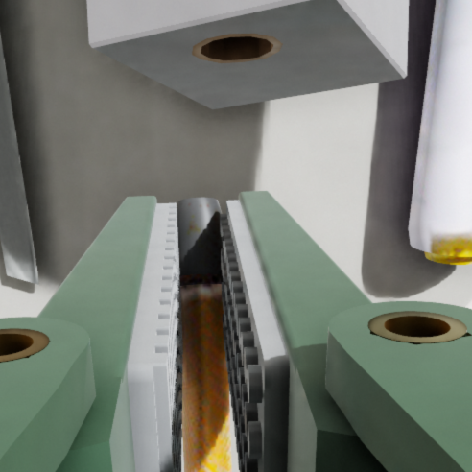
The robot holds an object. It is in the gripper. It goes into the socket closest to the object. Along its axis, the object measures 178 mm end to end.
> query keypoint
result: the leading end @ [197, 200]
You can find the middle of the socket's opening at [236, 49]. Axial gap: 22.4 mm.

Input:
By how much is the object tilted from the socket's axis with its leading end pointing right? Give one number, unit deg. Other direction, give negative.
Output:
-1

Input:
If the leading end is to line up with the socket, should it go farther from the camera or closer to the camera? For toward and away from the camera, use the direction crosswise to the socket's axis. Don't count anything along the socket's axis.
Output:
Farther
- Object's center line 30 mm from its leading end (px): [204, 391]
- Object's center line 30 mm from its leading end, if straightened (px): [202, 390]
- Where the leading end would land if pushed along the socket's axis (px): [193, 44]
